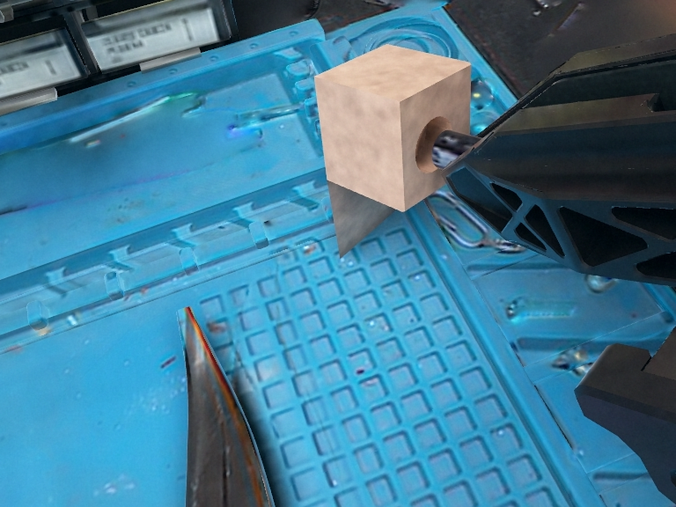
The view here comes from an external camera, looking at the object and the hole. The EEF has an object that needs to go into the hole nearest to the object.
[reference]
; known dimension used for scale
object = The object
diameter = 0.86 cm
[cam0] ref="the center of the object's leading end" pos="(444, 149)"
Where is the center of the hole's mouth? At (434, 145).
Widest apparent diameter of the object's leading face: 40 px
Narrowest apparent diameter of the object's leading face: 23 px
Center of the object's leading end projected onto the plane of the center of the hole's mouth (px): (433, 145)
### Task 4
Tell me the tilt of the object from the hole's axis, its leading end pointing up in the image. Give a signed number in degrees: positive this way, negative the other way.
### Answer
-2
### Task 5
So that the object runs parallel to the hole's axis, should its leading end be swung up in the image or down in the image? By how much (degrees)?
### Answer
Up, 2°
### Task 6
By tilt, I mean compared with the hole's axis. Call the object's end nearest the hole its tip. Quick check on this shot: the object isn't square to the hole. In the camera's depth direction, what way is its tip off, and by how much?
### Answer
Away from the camera, 3°
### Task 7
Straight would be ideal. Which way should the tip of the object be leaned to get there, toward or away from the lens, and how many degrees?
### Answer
Toward the lens, 3°
